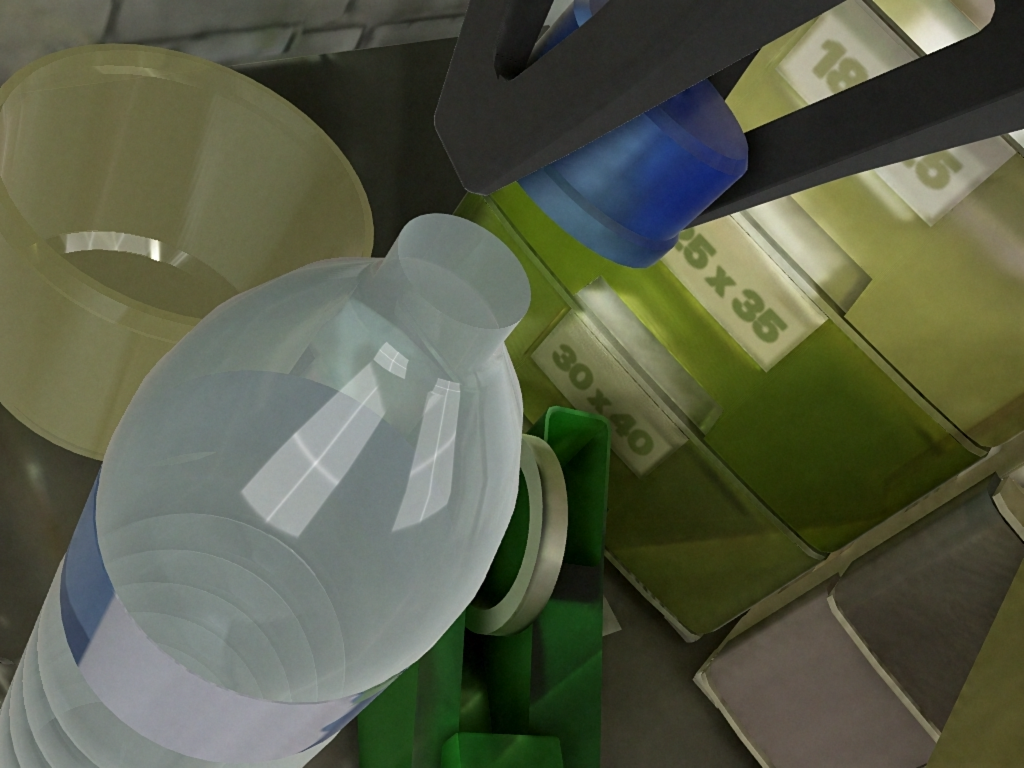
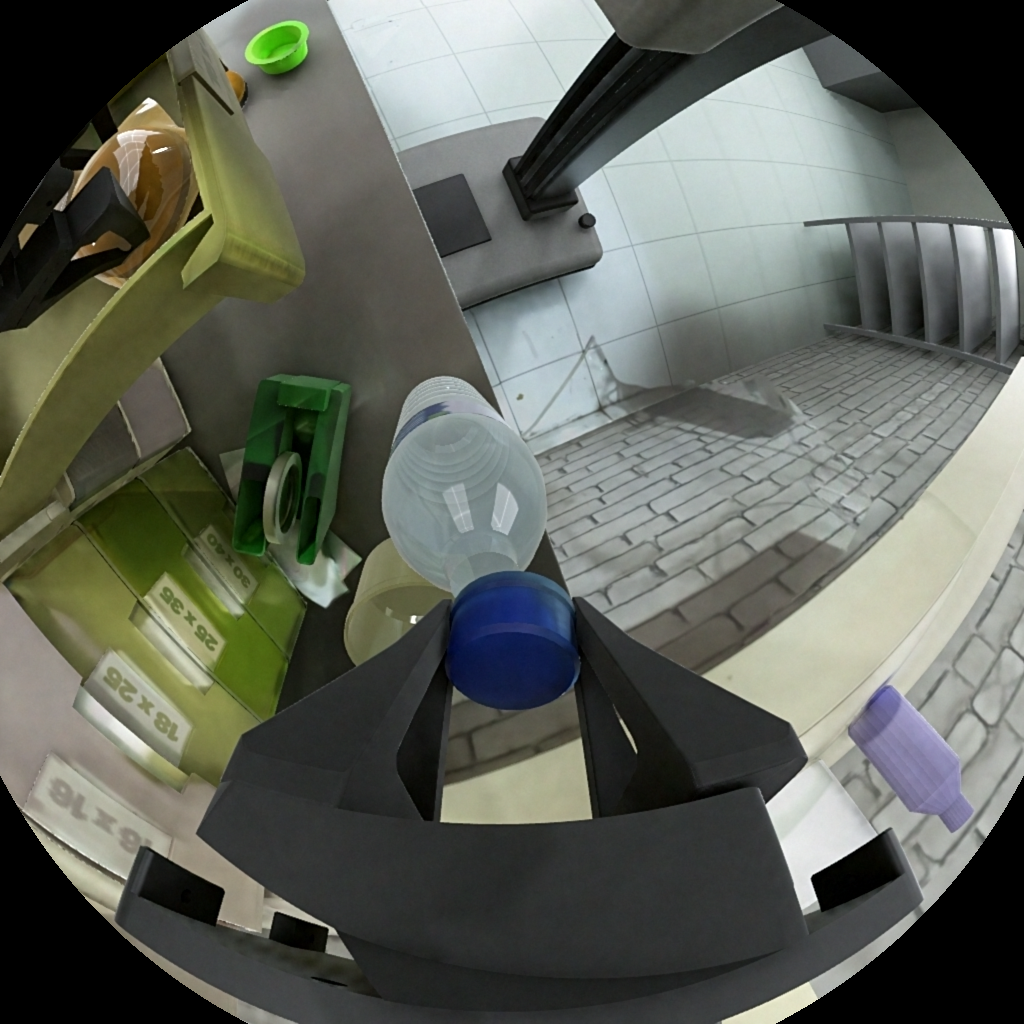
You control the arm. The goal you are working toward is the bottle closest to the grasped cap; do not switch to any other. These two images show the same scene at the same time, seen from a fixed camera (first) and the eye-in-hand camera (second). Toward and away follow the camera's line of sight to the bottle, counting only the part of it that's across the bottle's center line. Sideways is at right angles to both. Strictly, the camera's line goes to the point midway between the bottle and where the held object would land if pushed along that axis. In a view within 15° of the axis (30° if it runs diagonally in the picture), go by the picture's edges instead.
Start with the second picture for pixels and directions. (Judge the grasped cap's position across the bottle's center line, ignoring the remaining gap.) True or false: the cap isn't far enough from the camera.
True
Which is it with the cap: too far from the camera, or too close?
Too close to the camera, 8.9 mm.
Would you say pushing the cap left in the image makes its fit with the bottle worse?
No
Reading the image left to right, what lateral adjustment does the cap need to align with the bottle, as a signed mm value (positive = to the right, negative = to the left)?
-4.6 mm
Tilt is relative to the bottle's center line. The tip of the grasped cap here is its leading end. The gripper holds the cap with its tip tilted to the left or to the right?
The tip is tilted to the right.
